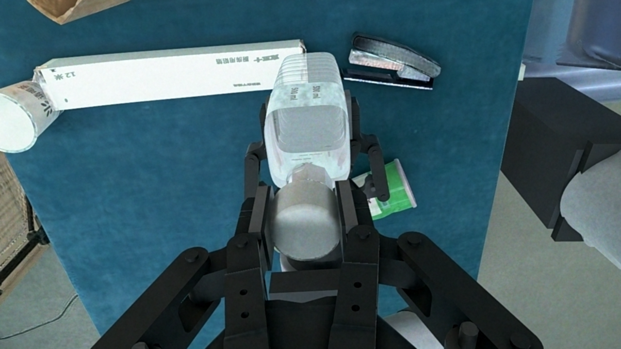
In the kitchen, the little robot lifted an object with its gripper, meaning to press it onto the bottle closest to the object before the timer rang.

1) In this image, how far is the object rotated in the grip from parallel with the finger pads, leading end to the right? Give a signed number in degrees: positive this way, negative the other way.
0

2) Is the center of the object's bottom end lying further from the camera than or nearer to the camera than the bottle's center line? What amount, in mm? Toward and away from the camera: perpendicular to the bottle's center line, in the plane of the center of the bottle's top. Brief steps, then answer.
Leading end at [305, 207], bottle at [309, 198]
Gap along the axis ≈ 28.7 mm
Pushed straight on, it lands at [306, 177]
Its miss has a component of 21.7 px nearer to the camera
Scale that way ≈ 1.51 px/mm
Offset = 21.7 / 1.51 = 14.4 mm
Answer: 14.4 mm nearer

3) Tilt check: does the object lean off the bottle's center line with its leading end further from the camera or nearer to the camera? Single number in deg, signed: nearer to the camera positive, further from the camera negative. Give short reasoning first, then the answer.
If it were straight, the object would be seen about 36° from end-on
It's seen about 36° from end-on
Its tail end leans 36 - 36 = 0°
Answer: 0

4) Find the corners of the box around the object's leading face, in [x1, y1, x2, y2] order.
[272, 179, 338, 233]

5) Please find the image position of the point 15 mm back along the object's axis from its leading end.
[305, 227]

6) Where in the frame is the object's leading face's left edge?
[272, 207]

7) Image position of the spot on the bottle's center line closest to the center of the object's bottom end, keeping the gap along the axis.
[309, 231]
